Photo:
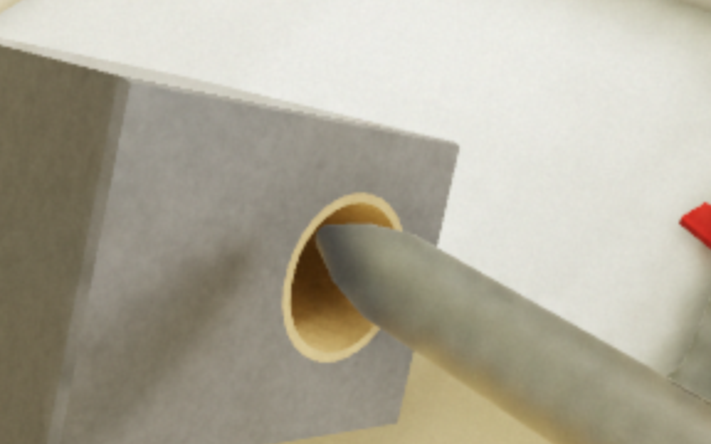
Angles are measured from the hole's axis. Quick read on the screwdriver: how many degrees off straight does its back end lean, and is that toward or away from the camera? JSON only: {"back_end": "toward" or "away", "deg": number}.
{"back_end": "toward", "deg": 5}

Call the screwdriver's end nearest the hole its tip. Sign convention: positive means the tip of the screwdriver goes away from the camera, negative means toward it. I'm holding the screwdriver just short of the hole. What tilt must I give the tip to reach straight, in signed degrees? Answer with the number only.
-5

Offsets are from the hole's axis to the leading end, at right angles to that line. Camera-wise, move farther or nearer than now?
Farther

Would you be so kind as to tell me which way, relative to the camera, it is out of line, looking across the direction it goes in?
Toward the camera

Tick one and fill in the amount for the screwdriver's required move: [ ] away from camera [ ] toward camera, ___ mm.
Away from camera, 10 mm

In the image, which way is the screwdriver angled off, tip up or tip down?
Tip up

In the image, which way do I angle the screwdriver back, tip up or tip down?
Tip down

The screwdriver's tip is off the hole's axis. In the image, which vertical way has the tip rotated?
Up

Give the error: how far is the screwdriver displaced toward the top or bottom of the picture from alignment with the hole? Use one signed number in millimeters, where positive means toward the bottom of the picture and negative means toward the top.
-2 mm
